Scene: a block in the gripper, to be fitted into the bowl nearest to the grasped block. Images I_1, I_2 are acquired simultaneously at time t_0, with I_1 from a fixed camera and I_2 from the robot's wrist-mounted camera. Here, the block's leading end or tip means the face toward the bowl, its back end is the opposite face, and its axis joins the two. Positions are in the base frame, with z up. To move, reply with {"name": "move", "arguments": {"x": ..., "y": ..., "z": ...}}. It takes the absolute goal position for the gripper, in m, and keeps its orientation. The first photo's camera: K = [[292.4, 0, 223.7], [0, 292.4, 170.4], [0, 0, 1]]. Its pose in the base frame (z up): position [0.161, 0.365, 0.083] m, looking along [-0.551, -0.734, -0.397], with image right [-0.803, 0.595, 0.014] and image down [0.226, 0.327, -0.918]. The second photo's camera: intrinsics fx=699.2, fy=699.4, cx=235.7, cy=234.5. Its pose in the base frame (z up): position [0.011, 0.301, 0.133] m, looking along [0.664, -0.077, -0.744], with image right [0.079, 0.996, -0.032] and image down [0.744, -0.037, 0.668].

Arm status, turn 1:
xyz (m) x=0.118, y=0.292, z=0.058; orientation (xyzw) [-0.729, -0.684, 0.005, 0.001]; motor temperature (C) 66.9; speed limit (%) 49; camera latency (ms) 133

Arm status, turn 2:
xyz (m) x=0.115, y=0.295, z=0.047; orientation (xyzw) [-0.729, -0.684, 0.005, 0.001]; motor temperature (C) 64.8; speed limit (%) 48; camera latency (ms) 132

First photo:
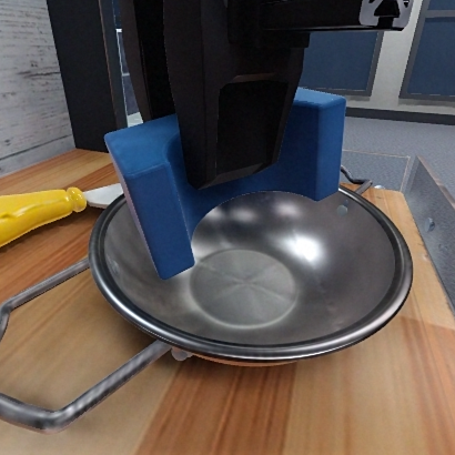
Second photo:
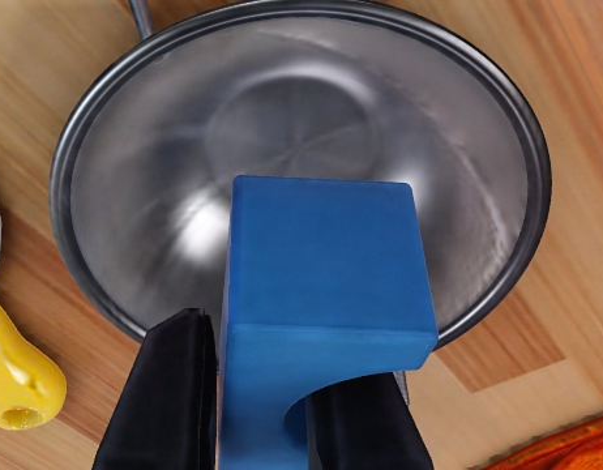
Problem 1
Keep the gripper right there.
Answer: {"name": "move", "arguments": {"x": 0.115, "y": 0.295, "z": 0.047}}
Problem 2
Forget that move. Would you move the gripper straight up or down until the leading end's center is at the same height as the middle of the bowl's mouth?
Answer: {"name": "move", "arguments": {"x": 0.115, "y": 0.295, "z": 0.041}}
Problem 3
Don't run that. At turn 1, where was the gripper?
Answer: x=0.118, y=0.292, z=0.058
